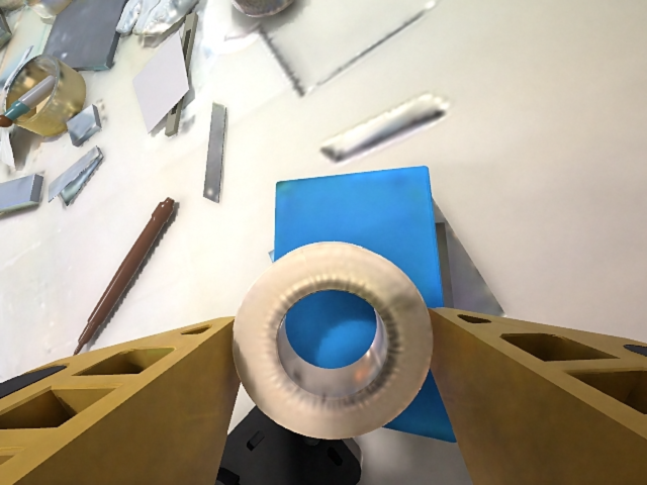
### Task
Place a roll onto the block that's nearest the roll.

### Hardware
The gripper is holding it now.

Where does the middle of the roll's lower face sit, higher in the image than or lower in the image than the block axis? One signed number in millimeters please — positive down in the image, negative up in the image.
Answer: 10

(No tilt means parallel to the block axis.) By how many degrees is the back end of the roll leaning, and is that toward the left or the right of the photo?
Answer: 14°, toward the right.

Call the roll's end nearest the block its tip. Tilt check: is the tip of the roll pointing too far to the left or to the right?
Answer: left

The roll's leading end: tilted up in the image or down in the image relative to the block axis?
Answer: Up

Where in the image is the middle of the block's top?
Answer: [351, 290]

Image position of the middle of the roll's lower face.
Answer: [331, 324]

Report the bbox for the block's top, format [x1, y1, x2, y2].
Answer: [268, 161, 459, 443]

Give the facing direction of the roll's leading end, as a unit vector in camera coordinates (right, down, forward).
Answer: [0.00, -0.06, 1.00]

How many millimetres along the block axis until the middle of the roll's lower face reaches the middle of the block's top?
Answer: Can't tell exactly when looking along the axis: roughly 11 to 22 mm. A look from the side would settle it.

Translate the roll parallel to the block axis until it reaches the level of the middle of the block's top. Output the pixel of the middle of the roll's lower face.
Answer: [339, 316]

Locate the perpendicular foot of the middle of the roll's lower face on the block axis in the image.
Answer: [344, 292]
